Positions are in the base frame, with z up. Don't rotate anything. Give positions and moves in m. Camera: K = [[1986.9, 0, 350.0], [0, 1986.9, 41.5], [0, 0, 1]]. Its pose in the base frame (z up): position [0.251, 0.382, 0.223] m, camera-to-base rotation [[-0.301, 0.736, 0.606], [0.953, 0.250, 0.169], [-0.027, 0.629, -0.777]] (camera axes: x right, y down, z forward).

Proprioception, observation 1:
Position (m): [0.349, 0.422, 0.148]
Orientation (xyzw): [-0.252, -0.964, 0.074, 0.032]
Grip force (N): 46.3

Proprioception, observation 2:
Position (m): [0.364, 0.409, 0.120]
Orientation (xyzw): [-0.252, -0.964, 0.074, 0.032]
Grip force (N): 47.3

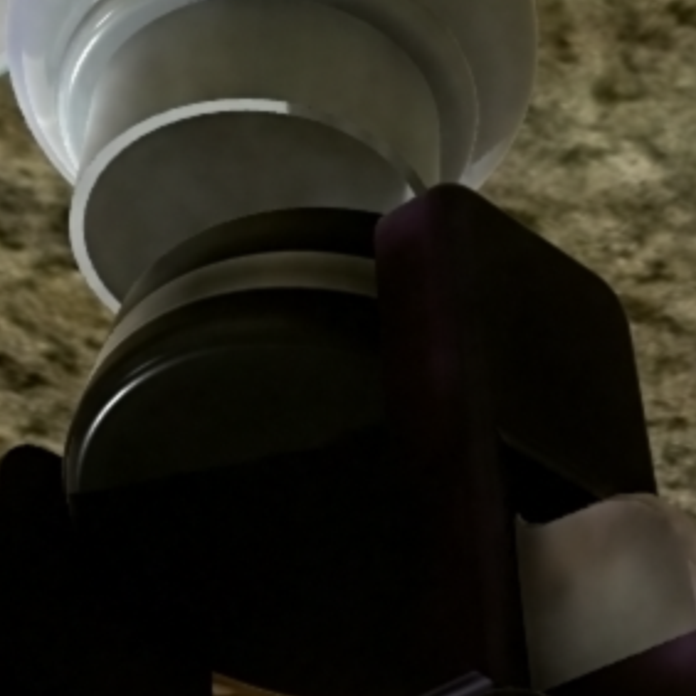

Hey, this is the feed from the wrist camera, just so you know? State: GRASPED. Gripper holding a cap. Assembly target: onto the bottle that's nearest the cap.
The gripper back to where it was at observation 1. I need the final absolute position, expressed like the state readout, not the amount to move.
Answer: [0.349, 0.422, 0.148]

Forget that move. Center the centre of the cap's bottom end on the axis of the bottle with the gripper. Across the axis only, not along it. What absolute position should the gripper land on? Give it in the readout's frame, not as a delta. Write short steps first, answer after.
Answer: Now at [0.364, 0.409, 0.120]
Move by [-0.001, -0.009, 0.000]
x: 0.364 - 0.001 = 0.363
y: 0.409 - 0.009 = 0.400
z: 0.120 + 0.000 = 0.120
Answer: [0.363, 0.400, 0.120]
